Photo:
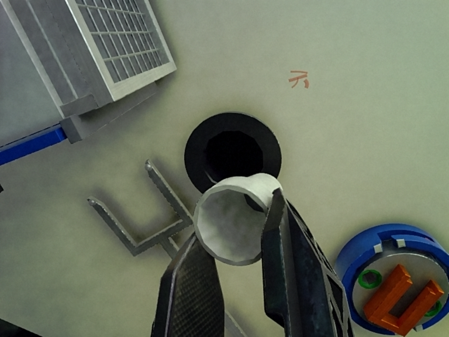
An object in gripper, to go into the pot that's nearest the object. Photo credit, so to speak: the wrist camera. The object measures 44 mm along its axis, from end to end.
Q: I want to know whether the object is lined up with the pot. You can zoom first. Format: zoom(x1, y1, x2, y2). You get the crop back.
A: zoom(150, 110, 330, 290)
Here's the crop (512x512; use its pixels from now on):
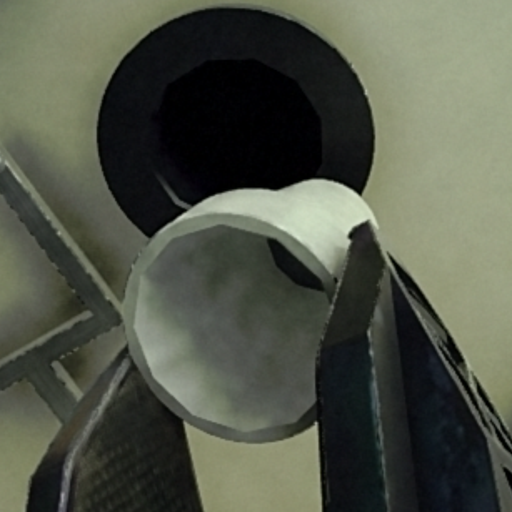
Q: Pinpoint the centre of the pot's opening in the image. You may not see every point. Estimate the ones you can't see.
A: [234, 143]
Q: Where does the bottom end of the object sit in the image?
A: [322, 236]
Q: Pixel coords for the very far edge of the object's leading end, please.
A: [317, 292]
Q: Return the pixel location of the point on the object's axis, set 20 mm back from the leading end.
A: [287, 273]
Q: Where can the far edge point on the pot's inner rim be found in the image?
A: [232, 221]
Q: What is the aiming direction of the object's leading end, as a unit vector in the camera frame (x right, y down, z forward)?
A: [0.36, -0.22, 0.90]
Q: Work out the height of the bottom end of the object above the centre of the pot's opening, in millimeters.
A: 13.2
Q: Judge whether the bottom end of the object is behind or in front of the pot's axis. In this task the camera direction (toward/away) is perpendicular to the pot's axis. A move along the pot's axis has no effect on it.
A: behind
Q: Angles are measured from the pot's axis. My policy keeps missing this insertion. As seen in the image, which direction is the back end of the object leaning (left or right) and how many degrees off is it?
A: Left, 17 degrees
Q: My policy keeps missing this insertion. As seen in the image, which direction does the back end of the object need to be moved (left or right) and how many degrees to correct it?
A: Right, 17 degrees
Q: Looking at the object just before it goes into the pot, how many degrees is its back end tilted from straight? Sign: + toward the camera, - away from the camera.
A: +6°
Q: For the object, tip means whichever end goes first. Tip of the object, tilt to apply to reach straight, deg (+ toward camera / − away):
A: 6°
